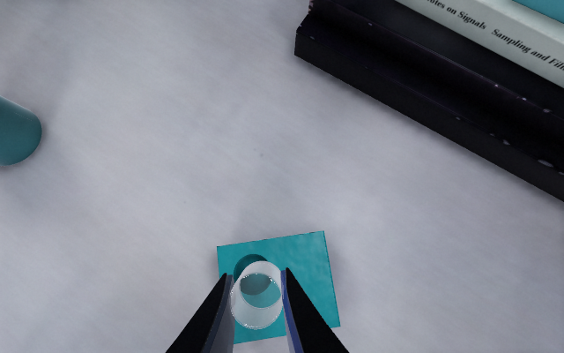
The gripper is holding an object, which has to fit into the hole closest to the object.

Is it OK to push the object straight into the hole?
Not yet. Tilt the object's back end 3 degrees up in the image, pivoting on its leading end. Move the object 7 mm left. Then guide it straight in.
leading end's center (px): (261, 284)
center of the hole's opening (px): (252, 274)
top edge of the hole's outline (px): (253, 254)
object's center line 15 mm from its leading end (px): (258, 293)
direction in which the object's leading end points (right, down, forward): [0.00, 0.17, 0.99]

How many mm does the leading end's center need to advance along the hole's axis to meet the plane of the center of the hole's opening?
Unclear from nearly end-on: about 26 to 44 mm. A side view would help.
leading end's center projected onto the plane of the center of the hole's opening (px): (264, 275)
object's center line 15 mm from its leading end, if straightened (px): (259, 291)
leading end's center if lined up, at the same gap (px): (246, 283)
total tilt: 3 degrees
